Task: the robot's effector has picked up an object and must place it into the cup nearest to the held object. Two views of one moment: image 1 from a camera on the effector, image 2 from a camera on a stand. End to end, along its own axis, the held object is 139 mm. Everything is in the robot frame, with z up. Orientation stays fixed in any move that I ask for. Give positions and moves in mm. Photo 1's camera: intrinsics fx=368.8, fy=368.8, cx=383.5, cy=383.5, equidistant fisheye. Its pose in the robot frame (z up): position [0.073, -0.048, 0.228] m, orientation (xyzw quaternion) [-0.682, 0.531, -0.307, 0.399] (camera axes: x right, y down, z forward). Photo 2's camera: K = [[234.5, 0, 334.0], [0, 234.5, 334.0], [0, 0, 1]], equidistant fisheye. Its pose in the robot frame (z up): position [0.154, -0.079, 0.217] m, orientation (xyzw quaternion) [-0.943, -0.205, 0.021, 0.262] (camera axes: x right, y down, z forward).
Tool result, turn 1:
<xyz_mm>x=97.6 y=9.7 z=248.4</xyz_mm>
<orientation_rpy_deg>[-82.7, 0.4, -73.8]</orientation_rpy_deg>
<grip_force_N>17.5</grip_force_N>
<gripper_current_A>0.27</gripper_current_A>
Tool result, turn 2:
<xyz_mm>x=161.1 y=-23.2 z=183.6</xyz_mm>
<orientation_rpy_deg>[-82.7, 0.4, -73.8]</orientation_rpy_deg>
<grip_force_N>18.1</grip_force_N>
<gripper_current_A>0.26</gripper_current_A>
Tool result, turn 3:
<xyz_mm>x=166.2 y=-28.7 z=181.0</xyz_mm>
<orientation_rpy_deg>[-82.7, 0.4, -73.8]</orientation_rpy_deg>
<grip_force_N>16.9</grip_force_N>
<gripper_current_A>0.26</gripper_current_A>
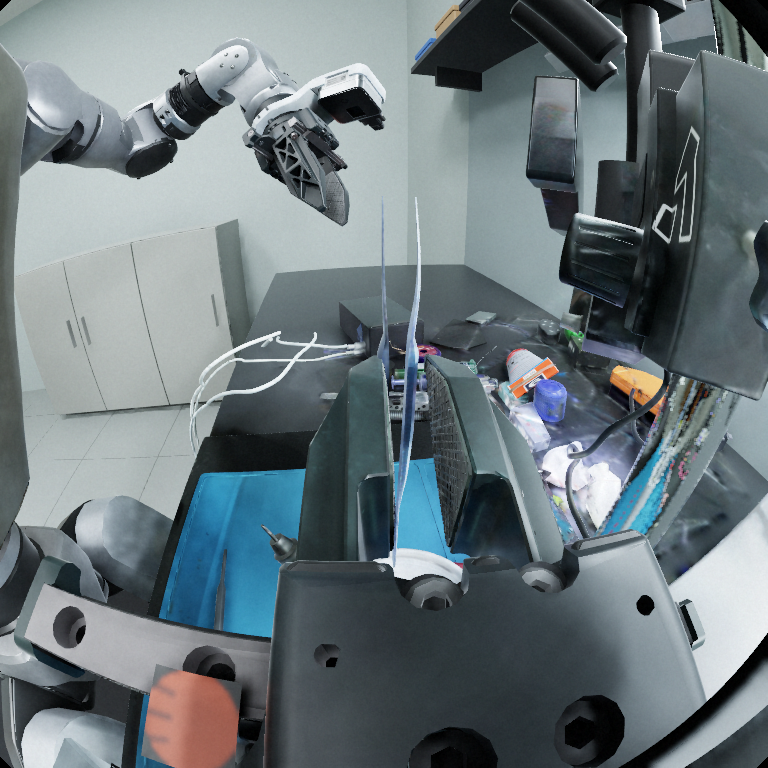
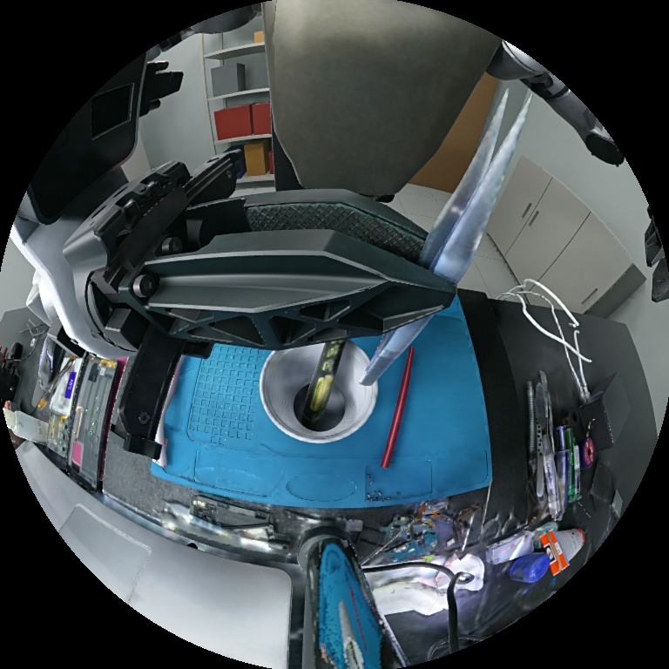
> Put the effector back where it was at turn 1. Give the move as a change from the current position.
x=-68.6 y=38.4 z=67.4

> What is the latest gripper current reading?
0.26 A

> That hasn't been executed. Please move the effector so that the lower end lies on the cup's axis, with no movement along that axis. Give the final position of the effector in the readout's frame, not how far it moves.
x=140.8 y=-37.9 z=181.0

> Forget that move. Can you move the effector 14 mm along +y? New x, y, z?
x=166.2 y=-14.7 z=181.0
